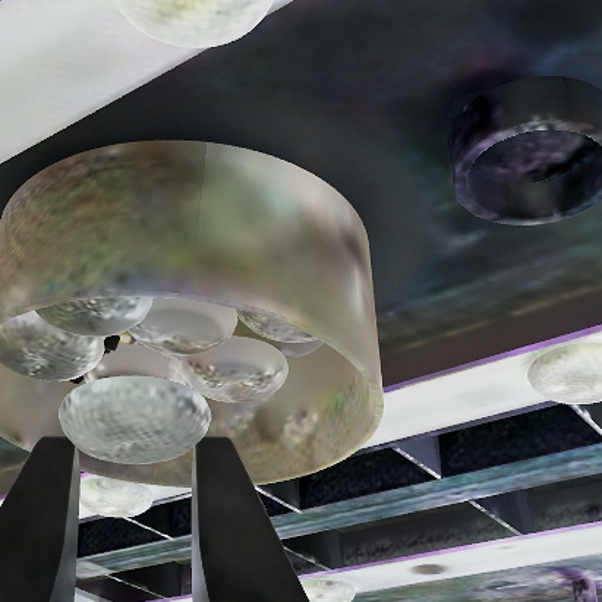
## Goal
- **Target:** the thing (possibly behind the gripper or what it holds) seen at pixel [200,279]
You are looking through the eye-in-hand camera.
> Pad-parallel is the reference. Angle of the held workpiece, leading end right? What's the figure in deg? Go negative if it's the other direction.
0.6
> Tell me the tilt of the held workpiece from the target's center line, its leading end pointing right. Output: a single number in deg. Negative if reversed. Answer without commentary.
-4.8
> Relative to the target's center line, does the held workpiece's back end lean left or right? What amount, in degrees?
Right, 4.8°
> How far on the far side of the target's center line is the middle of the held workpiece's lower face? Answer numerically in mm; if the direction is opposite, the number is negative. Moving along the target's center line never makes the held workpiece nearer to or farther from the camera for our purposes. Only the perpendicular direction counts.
-5
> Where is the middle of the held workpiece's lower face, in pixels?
(135, 409)
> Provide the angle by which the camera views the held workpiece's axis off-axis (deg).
64.9°
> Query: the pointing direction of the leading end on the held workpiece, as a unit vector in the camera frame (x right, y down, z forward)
[-0.02, -0.81, 0.59]
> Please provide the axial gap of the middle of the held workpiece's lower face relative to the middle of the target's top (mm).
20 mm
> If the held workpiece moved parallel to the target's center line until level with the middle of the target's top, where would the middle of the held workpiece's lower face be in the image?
(155, 252)
